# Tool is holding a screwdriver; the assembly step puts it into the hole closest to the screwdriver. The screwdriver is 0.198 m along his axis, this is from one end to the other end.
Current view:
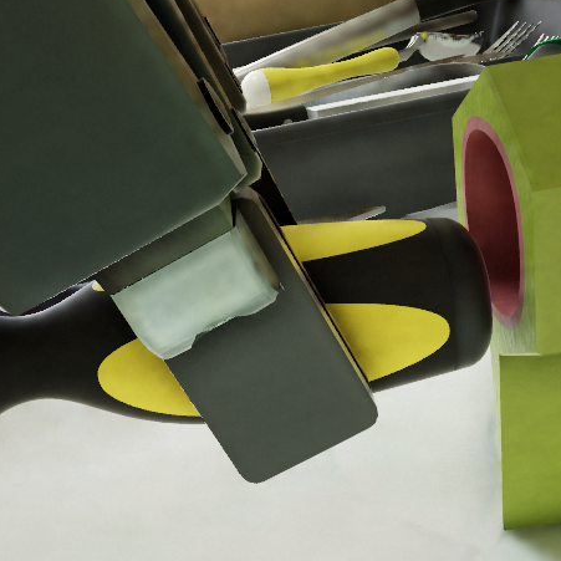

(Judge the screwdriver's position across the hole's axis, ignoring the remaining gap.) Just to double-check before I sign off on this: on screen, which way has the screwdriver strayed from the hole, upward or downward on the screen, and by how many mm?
Downward, 9.7 mm
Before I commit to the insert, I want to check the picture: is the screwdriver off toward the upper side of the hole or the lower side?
It's off toward the lower side in the picture.
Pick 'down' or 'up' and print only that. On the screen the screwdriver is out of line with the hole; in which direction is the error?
down
